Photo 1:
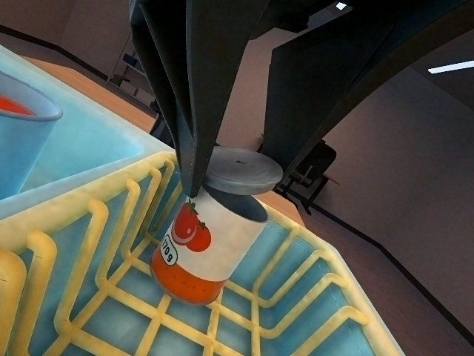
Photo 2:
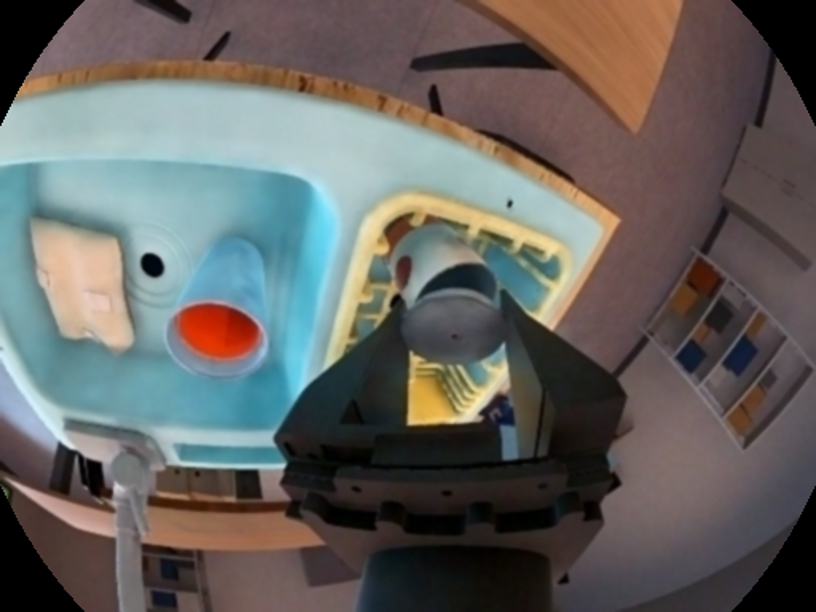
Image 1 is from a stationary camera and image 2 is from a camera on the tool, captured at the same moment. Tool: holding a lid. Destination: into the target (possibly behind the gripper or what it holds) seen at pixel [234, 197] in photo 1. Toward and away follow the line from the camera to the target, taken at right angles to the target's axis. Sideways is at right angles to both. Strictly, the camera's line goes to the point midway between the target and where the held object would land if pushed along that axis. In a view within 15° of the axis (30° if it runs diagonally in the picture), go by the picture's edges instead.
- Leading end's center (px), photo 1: [236, 174]
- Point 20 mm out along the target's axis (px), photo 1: [254, 166]
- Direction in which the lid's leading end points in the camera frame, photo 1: [-0.17, 0.89, 0.43]
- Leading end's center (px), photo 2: [454, 323]
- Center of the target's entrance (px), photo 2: [457, 301]
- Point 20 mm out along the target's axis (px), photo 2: [477, 329]
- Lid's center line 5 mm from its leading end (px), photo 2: [454, 331]
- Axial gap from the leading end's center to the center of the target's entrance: 11.7 mm
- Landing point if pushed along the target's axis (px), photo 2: [443, 306]
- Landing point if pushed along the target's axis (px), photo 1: [224, 193]

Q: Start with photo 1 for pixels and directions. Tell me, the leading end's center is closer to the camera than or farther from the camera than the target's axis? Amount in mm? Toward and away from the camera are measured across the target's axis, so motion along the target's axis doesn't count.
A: Closer, 4.2 mm

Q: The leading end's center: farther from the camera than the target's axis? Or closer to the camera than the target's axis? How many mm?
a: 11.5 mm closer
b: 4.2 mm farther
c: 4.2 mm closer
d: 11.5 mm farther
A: c

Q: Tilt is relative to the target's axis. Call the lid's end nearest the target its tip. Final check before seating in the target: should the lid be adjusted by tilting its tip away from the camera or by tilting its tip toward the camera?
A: It should be adjusted by tilting its tip 14° toward the camera.

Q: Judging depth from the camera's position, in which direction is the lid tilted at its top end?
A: Toward the camera's position

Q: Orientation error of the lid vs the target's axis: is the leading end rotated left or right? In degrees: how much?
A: Right, 19°

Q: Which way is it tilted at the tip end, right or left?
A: right
